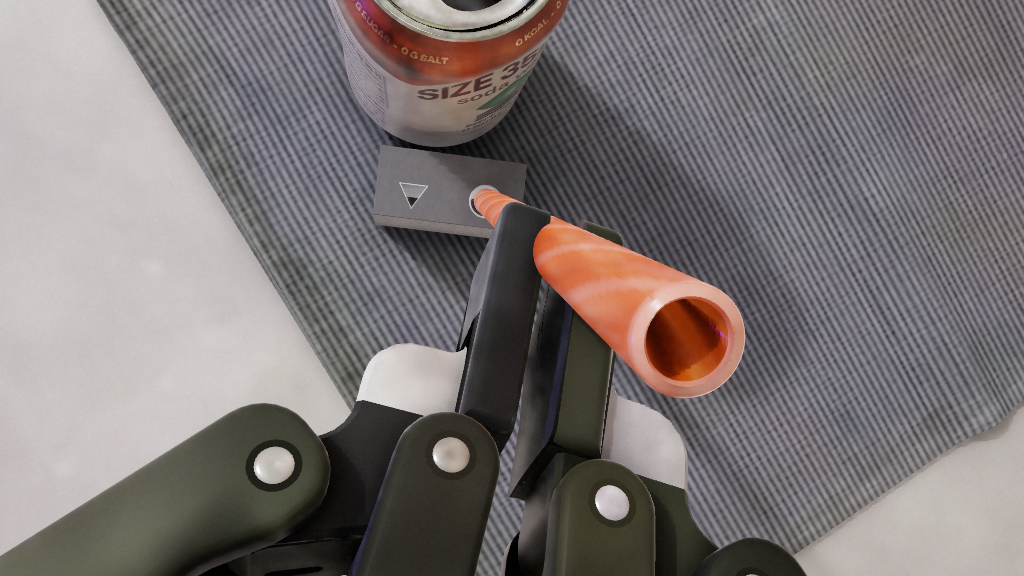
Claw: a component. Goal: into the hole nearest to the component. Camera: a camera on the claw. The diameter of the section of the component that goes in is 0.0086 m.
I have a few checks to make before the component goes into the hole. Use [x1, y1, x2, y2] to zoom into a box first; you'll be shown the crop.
[440, 130, 540, 230]
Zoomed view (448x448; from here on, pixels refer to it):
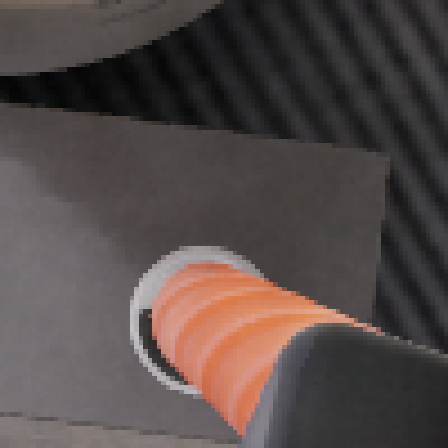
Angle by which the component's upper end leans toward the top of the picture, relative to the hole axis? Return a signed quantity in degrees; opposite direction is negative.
-9
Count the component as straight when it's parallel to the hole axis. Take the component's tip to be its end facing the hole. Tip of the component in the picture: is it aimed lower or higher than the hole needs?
higher
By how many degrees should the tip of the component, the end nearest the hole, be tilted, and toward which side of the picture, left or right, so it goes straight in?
2° to the left
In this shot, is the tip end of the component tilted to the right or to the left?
It's tilted to the right.
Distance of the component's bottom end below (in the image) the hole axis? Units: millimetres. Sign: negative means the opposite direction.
+0.1
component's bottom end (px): [209, 319]
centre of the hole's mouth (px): [204, 320]
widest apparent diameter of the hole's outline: 136 px
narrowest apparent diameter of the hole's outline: 133 px
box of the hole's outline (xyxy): [137, 253, 271, 388]
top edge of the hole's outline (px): [204, 253]
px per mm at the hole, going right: 13.3
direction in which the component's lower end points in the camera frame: [-0.09, -0.14, 0.99]
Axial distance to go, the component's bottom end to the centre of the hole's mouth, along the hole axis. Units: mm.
Can't tell exactly when looking along the axis: probably 0 to 21 mm. A look from the side would settle it.
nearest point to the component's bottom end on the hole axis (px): [207, 317]
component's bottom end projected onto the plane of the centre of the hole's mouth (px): [206, 322]
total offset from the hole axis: 0.2 mm
